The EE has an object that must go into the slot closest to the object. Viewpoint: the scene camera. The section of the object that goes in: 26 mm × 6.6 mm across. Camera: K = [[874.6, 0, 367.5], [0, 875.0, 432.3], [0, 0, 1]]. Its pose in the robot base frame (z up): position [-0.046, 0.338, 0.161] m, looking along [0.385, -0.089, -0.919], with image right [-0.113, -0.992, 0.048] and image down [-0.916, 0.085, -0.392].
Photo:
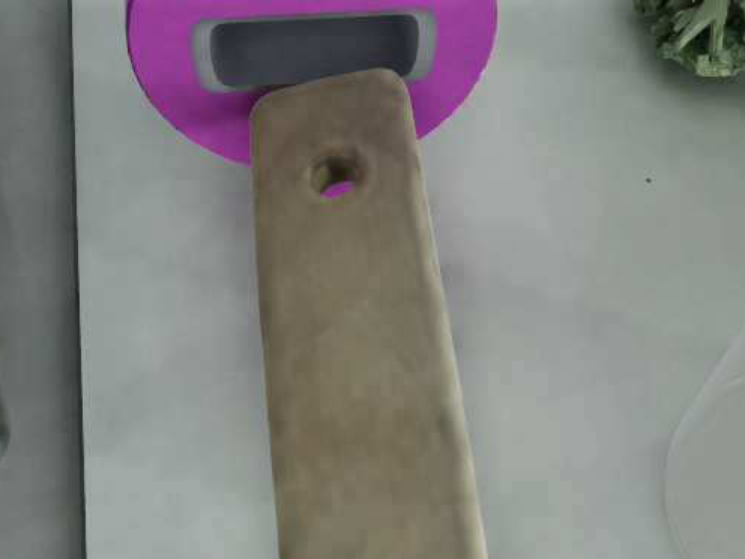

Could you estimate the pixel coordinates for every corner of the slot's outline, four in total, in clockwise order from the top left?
[205, 24], [422, 13], [414, 77], [215, 88]
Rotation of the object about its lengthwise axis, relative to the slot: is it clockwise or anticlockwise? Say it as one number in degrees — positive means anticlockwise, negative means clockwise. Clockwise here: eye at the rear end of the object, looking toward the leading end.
13
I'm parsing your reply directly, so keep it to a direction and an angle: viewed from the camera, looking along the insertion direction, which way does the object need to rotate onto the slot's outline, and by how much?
clockwise 13°
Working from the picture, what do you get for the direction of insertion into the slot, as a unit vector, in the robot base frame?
[1.00, 0.00, 0.00]
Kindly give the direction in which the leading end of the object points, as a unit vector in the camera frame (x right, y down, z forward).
[-0.10, -0.91, 0.40]
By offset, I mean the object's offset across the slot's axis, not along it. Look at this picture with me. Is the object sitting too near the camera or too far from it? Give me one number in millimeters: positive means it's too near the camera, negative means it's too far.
-7.4 mm
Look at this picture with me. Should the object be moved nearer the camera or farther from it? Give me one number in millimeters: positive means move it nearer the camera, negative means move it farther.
+7.4 mm
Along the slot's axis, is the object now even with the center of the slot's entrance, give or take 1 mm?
Yes
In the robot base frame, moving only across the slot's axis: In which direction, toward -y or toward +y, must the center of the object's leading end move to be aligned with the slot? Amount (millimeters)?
+y, 1.7 mm
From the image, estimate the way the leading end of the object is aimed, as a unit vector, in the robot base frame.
[1.00, -0.01, -0.01]
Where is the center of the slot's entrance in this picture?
[315, 52]
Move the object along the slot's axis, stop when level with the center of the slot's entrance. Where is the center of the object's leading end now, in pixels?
[326, 87]
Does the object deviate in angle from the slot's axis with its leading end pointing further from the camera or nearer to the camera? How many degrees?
Further, 1°
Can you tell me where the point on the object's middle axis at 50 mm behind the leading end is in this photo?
[358, 363]
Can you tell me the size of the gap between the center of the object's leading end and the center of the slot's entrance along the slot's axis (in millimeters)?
0.1 mm
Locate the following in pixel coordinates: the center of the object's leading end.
[326, 87]
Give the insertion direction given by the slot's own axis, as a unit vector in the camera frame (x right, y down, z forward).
[-0.11, -0.92, 0.39]
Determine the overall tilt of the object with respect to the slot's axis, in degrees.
1°
